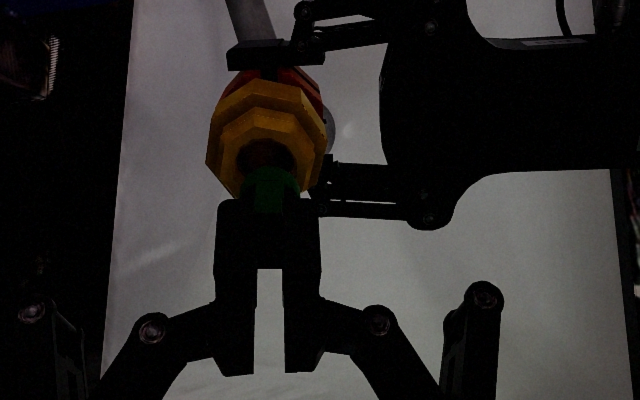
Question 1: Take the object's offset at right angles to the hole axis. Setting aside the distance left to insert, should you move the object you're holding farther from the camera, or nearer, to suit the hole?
Nearer
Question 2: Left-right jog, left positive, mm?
2.1 mm
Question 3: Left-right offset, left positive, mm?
-2.1 mm
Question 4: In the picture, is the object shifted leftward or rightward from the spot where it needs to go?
It's shifted rightward.
